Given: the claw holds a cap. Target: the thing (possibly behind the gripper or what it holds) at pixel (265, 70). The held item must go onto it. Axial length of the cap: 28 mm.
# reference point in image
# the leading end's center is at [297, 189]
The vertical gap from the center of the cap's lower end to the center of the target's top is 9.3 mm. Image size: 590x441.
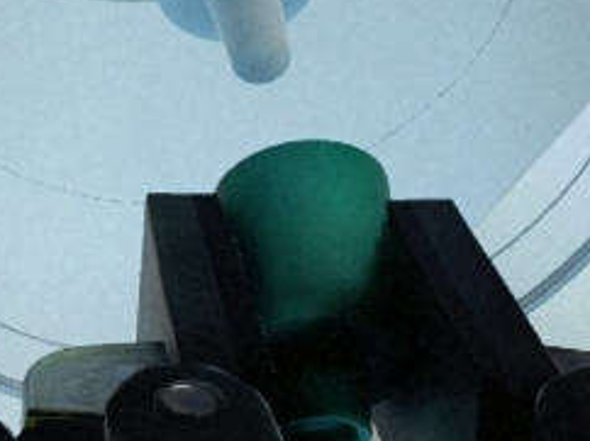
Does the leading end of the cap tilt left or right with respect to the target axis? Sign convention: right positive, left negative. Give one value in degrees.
10

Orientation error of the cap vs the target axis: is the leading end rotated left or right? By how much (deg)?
10° right

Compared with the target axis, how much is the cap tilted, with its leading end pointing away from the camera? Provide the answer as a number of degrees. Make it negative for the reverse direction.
-9

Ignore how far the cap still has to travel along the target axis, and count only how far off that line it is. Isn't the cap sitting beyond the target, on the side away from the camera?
Yes

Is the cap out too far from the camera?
Yes

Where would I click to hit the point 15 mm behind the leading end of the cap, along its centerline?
[306, 320]

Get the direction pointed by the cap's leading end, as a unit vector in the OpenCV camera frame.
[0.04, -0.77, 0.63]

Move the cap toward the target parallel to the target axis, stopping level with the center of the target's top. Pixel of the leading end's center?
[279, 127]

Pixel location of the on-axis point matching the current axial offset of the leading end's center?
[283, 131]

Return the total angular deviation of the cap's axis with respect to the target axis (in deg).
14
